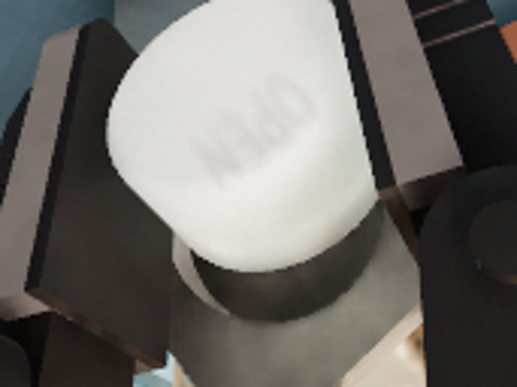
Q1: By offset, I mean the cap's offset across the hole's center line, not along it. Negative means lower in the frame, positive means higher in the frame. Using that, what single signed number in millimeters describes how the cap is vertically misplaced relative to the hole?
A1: +2.9 mm
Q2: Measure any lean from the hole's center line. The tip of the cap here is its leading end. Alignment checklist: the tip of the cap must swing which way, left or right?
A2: left
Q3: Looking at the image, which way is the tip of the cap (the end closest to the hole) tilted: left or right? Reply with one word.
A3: right
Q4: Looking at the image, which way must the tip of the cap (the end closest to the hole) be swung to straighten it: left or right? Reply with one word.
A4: left
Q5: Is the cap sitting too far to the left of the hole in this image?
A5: No
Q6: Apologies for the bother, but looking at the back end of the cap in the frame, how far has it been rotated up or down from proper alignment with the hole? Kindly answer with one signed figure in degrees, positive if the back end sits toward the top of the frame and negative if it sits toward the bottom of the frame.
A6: +17°
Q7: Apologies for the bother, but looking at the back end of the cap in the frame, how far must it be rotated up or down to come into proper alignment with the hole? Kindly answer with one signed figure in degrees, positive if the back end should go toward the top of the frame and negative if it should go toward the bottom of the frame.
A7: -17°
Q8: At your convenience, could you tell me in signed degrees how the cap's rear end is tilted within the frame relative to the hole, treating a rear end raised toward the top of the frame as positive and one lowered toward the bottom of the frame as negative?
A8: +17°
